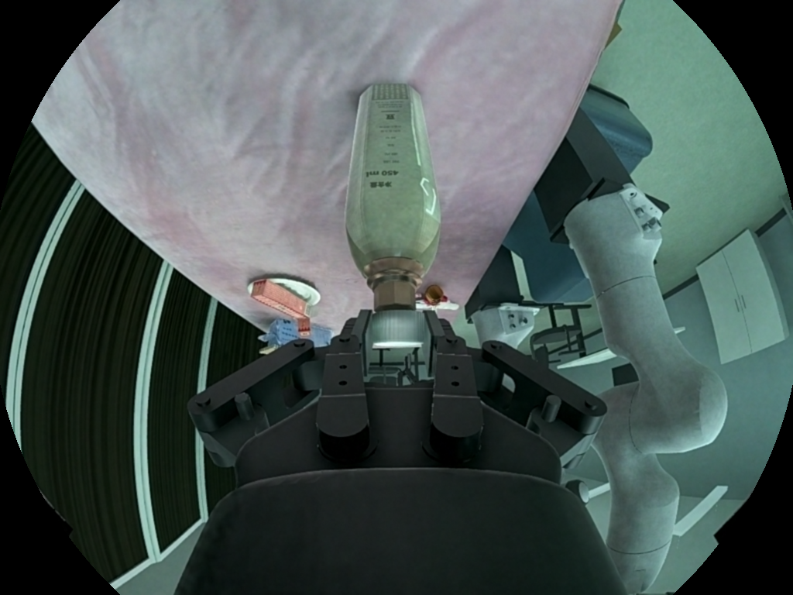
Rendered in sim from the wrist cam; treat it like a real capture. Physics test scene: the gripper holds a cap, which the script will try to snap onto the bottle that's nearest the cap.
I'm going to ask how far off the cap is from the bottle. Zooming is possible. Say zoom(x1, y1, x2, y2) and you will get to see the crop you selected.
zoom(350, 290, 450, 390)
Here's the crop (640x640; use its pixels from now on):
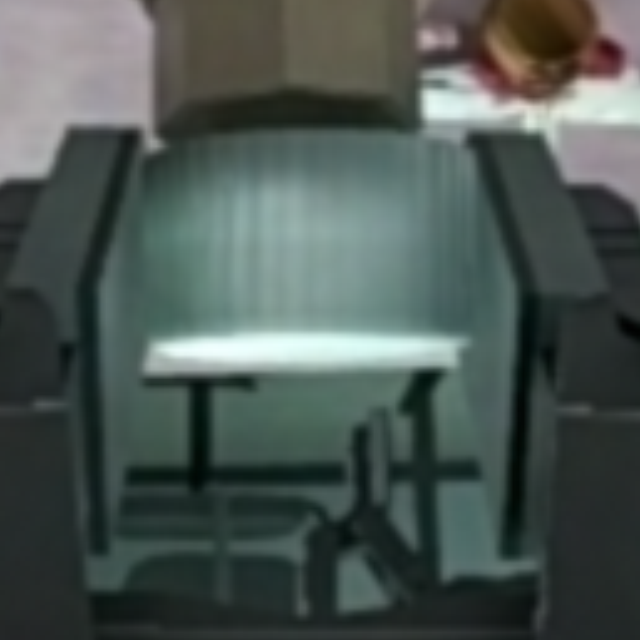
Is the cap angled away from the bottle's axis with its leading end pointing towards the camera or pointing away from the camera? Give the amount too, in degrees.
9 degrees towards
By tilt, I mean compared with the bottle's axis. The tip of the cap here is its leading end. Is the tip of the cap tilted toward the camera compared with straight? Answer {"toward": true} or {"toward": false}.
{"toward": true}
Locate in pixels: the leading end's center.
[309, 159]
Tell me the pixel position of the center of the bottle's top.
[289, 132]
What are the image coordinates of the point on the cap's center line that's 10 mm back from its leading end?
[310, 275]
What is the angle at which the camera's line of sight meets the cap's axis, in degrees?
80
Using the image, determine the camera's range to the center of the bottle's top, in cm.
15.5 cm
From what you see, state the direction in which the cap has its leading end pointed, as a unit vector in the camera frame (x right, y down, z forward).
[-0.01, -0.97, 0.23]
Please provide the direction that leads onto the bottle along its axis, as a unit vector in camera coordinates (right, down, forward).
[-0.02, -0.92, 0.38]
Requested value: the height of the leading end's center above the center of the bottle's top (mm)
2.6
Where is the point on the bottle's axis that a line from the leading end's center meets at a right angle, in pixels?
[289, 161]
